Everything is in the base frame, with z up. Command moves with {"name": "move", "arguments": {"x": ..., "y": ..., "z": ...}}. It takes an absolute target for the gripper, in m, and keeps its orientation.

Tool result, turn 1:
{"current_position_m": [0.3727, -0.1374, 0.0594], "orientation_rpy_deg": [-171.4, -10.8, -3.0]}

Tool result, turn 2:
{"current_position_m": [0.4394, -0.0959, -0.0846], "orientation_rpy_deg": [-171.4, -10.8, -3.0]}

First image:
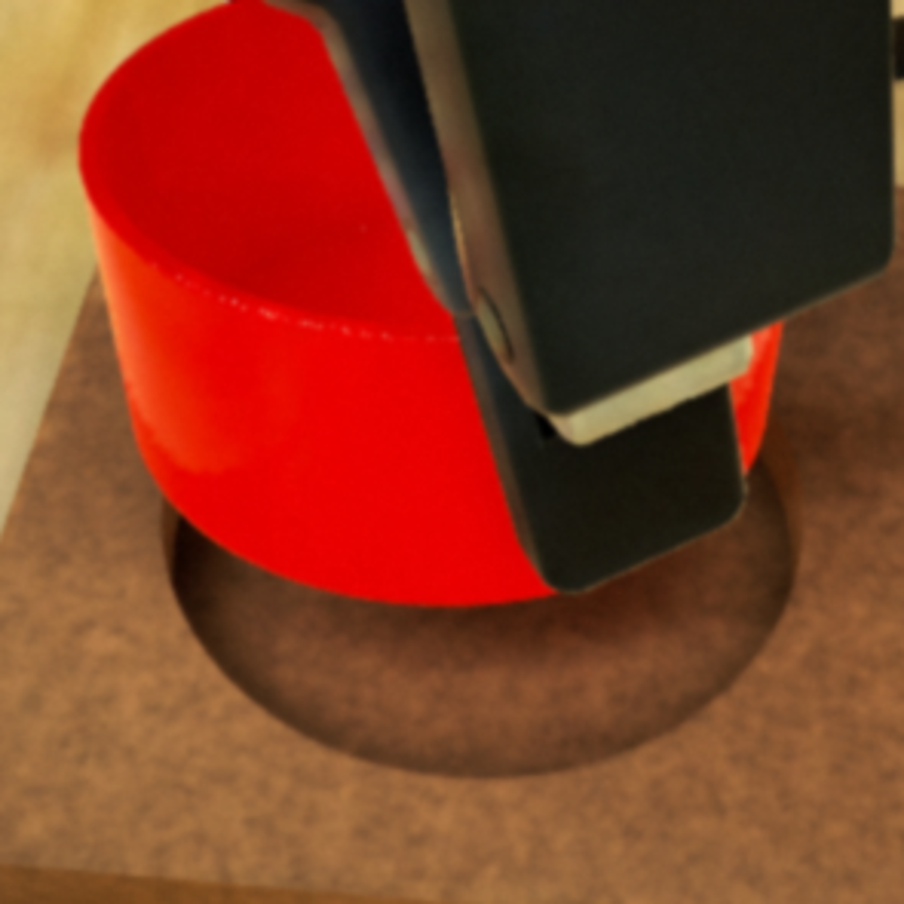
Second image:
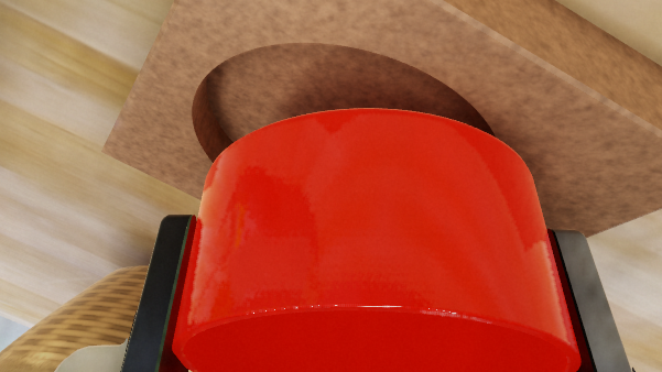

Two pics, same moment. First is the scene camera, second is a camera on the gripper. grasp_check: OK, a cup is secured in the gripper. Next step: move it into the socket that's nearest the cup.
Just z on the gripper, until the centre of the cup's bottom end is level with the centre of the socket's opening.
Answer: {"name": "move", "arguments": {"x": 0.4394, "y": -0.0959, "z": -0.0940}}
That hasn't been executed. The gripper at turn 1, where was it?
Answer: [0.3727, -0.1374, 0.0594]
